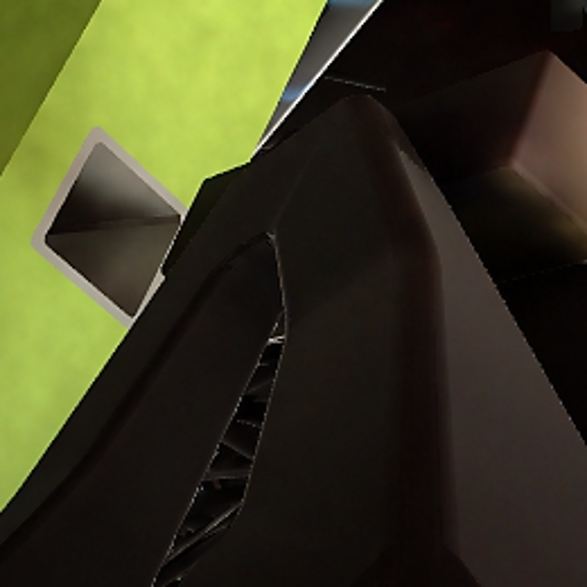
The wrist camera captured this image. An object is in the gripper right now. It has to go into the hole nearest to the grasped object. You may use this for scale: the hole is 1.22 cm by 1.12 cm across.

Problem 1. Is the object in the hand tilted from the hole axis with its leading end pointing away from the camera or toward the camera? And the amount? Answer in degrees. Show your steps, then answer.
If it were straight, the object would be seen about 43° from end-on
It's seen about 38° from end-on
Its tail end leans 43 - 38 = 5° toward the camera, so its leading end points away from the camera
Answer: Away, 5°

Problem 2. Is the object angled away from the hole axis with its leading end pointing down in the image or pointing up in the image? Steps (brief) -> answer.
Leading end at [226, 261]
30 mm back along its center line: [475, 183]
If it were straight, that would be at [510, 242]
The difference has a component of 61.8 px up in the image
At about 14.13 px/mm, that's 61.8 / 14.13 = 4.4 mm
Its tail end leans asin(4.4 / 30) = 8° that way, so its leading end points down in the image
Answer: Down
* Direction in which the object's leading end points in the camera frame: [-0.61, 0.29, 0.74]
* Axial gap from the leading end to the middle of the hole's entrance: 13.9 mm
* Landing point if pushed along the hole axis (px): [121, 268]
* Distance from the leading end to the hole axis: 3.5 mm
